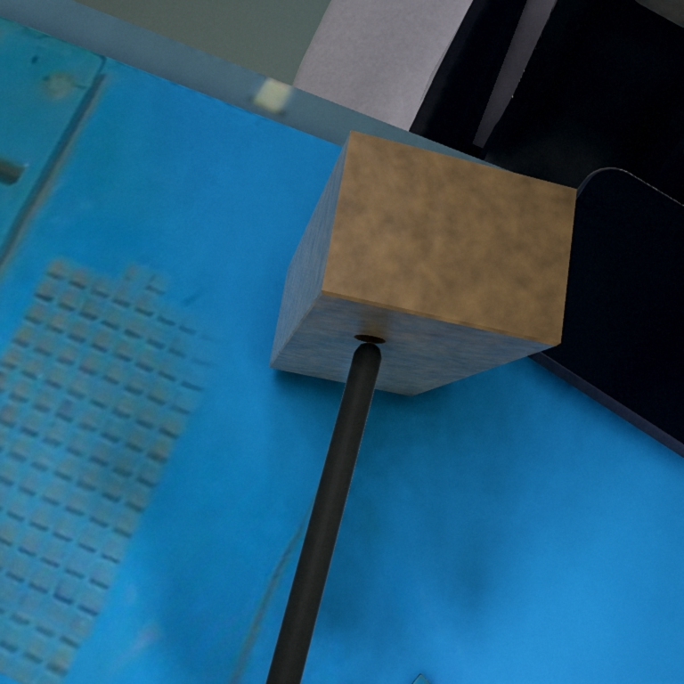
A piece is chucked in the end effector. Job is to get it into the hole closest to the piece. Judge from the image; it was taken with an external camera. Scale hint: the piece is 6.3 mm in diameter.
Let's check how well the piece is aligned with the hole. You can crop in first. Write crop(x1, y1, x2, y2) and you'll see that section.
crop(270, 320, 460, 510)
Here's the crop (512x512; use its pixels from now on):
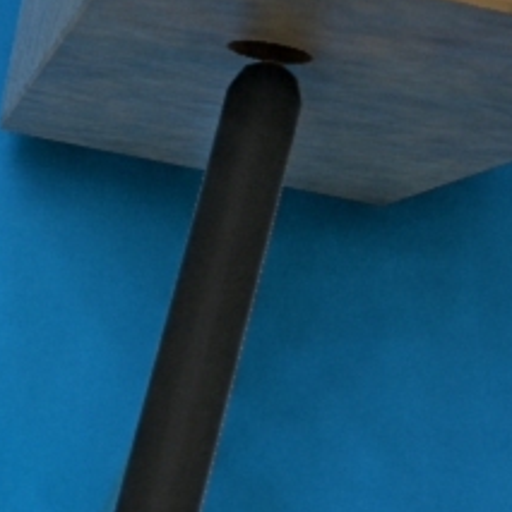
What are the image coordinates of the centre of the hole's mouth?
(269,52)
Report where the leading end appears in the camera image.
(273,65)
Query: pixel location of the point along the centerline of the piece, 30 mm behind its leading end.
(182,413)
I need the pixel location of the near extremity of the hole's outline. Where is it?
(271,42)
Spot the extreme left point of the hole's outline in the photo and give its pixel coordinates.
(226,45)
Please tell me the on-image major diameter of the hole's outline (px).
89 px
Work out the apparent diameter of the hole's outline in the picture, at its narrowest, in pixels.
20 px
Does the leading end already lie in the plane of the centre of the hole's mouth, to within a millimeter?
Yes
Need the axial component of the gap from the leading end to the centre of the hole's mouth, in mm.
0.5 mm
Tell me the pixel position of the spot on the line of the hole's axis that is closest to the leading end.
(268,58)
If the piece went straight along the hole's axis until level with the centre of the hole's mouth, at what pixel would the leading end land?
(274,59)
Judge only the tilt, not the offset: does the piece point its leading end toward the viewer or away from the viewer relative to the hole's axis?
Away
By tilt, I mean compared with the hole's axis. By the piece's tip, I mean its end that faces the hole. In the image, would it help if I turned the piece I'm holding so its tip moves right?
No
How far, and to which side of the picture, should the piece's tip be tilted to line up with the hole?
5° to the left
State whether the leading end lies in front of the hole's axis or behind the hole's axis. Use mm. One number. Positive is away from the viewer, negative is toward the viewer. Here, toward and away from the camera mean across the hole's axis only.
+2.2
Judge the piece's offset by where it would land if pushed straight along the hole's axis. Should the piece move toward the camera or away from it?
toward
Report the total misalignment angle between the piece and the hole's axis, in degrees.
11 degrees
